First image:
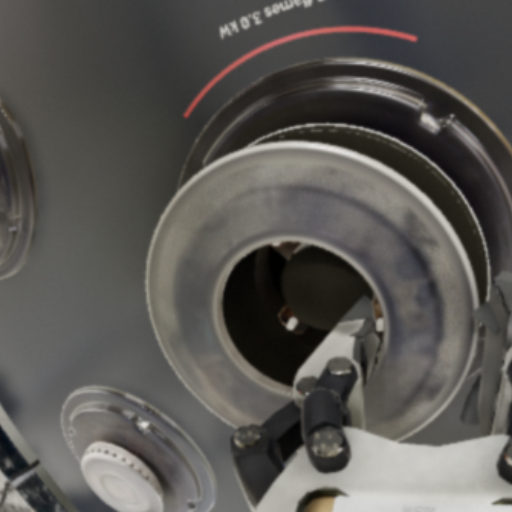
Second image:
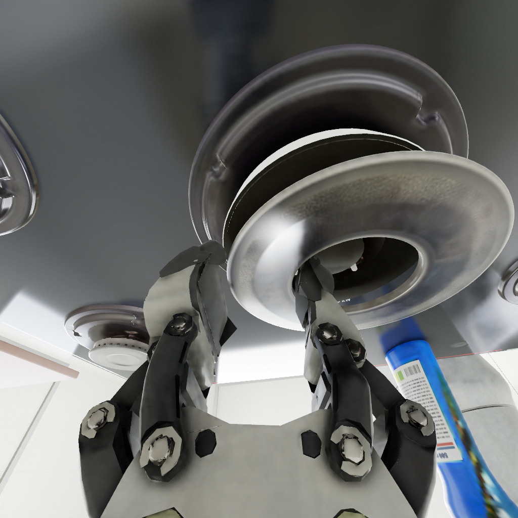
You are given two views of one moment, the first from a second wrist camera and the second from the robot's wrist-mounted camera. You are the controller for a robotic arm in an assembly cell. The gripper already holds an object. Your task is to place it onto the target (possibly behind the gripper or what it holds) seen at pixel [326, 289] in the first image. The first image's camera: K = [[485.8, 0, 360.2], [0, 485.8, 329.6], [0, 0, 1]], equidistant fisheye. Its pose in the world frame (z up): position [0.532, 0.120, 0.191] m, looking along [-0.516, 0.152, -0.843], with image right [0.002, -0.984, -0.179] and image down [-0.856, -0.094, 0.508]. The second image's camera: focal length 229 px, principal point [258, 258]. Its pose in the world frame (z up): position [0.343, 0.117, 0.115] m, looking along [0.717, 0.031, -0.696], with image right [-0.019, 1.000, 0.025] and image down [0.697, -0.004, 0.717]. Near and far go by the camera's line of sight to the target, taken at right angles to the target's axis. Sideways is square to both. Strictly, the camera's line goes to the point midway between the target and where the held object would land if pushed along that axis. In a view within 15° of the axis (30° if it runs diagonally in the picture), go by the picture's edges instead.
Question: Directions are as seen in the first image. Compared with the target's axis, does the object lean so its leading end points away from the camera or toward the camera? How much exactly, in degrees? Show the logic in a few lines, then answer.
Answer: If it were straight, the object would be seen about 34° from end-on
It's seen about 32° from end-on
Its back end leans 34 - 32 = 2° toward the camera, so its leading end points away from the camera
Answer: away, 2°

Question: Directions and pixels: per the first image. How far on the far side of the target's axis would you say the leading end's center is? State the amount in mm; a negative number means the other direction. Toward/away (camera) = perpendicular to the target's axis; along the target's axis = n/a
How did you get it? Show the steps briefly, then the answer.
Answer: The first image: leading end at [300, 319], target at [326, 289]
The second image: leading end at [351, 275], target at [330, 254]
Let g be the gap along the axis, d the offset away from the first image's camera, and s the offset to the right in the first image
s ≈ -3.1 mm
In the first image it looks 15.0 mm out along the axis: 0.5 g + 0.87 d + 0.01 s = 15.0
In the second image it looks 14.7 mm out along the axis: 0.74 g - 0.39 d - 0.55 s = 14.7
Solving: g = 20.5 mm, d = 5.5 mm
Answer: 5.5

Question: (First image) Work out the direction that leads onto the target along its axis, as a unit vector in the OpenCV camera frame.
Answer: [0.18, -0.51, 0.84]

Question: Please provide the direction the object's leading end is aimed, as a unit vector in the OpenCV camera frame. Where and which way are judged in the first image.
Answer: [0.16, -0.47, 0.87]

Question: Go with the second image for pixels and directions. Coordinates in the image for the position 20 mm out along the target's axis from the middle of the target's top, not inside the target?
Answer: [339, 279]

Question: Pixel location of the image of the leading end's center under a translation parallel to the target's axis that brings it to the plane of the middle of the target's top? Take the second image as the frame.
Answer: [341, 250]

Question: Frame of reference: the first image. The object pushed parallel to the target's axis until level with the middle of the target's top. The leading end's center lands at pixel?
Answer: [313, 296]

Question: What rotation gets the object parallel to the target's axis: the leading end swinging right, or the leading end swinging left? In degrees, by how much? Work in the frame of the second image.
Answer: left, 2°
